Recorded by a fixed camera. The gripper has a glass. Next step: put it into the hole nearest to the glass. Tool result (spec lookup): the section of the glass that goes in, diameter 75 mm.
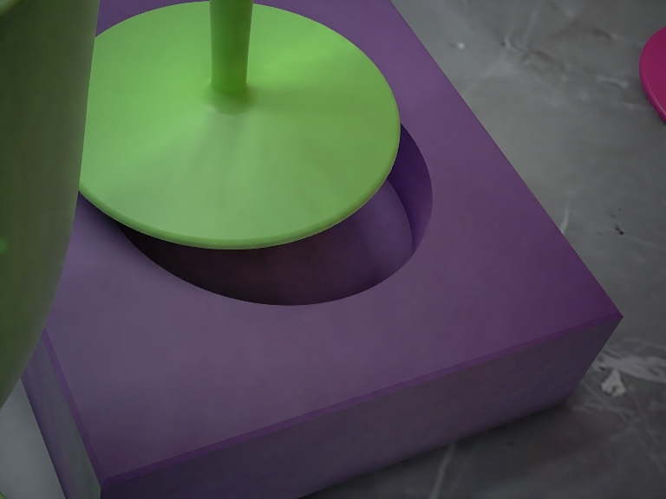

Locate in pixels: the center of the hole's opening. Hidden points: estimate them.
(268, 168)
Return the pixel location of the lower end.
(227, 117)
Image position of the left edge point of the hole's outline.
(99, 133)
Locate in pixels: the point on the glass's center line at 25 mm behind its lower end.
(230, 26)
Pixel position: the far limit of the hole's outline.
(288, 60)
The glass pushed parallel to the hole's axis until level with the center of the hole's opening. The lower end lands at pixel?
(220, 154)
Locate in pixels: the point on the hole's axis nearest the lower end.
(276, 132)
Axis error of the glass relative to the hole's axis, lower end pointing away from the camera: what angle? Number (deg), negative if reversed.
1
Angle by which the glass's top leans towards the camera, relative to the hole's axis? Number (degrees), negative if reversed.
1
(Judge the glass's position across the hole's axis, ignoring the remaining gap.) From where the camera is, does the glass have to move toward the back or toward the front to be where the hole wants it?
front
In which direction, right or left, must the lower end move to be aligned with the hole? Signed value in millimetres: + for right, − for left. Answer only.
11.0
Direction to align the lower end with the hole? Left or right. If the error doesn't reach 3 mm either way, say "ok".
right
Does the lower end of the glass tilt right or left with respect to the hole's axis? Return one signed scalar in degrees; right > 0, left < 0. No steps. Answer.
6
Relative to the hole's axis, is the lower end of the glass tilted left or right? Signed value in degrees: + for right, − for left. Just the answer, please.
6
